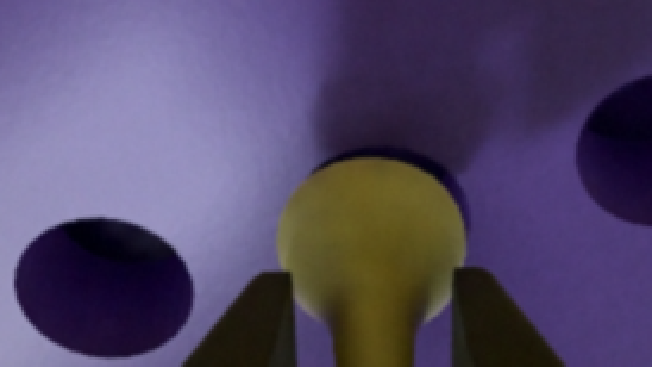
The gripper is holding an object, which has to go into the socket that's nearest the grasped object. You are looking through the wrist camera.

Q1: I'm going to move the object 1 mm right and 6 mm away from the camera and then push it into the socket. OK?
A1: Not yet. Swing the object's rear end 3° towards the camera, pivoting on its leading end. Then make that move, and slide it straight in.
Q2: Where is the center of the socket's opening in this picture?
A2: [380, 222]
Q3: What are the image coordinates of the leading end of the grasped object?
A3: [371, 230]
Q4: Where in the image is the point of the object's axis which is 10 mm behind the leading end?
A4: [371, 307]
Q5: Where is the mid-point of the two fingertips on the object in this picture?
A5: [373, 325]
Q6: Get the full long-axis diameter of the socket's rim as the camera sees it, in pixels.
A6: 181
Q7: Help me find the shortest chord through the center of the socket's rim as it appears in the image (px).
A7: 146
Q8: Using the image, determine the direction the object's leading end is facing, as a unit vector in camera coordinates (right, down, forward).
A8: [-0.03, -0.47, 0.88]
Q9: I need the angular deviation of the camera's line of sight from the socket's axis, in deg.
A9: 37
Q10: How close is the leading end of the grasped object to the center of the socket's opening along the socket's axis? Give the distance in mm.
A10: 9 mm
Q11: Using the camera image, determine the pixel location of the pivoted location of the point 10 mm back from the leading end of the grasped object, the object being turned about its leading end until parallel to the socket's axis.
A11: [371, 302]
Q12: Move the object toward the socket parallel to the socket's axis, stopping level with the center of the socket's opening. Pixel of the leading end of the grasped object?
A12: [371, 176]
